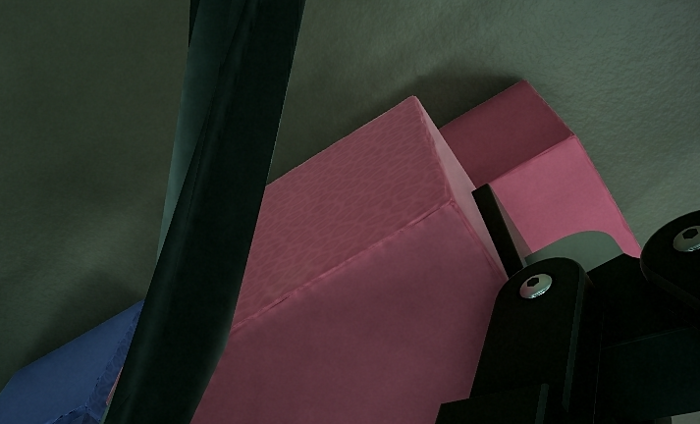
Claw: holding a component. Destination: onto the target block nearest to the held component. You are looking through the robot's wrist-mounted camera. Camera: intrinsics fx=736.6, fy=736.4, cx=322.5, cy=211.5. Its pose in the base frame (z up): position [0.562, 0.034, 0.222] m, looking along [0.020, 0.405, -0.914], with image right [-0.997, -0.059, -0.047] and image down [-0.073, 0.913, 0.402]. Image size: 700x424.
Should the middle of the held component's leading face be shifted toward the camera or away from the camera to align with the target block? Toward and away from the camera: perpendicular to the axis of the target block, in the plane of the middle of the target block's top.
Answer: Away

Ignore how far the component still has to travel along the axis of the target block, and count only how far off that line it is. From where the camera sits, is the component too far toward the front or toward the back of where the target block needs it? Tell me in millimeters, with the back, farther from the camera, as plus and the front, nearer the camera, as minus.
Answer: -23.5 mm

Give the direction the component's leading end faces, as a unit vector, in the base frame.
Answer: [-0.01, 0.00, -1.00]

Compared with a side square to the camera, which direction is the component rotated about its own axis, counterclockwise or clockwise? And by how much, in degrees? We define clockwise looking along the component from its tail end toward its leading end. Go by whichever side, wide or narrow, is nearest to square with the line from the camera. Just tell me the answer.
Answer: 33° counterclockwise

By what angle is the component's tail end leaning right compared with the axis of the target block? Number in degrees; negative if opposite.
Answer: -1

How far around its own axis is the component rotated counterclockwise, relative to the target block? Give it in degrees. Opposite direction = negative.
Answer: 1

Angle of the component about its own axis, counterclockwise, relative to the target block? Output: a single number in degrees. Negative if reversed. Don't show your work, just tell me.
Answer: 1

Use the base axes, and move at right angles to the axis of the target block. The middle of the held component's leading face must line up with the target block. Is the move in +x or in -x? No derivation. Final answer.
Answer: -x

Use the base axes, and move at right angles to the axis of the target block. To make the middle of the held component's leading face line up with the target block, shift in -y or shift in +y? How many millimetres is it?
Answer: 11.7 mm +y

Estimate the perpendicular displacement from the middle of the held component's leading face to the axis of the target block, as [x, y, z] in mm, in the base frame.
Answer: [-39.5, 11.7, 0.0]

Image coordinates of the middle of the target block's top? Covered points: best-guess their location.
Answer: (522, 290)

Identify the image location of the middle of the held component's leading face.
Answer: (369, 268)

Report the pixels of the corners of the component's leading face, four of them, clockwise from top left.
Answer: (186, 235), (413, 90), (550, 301), (332, 414)

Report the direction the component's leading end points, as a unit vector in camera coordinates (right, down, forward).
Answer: [0.06, -0.40, 0.92]

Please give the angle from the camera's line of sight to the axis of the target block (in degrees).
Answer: 32

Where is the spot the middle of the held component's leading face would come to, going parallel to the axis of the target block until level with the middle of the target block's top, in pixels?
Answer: (368, 237)

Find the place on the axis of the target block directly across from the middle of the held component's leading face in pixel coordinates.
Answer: (536, 326)

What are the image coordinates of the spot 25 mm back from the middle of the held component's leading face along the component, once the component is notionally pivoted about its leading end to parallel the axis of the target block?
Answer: (370, 329)
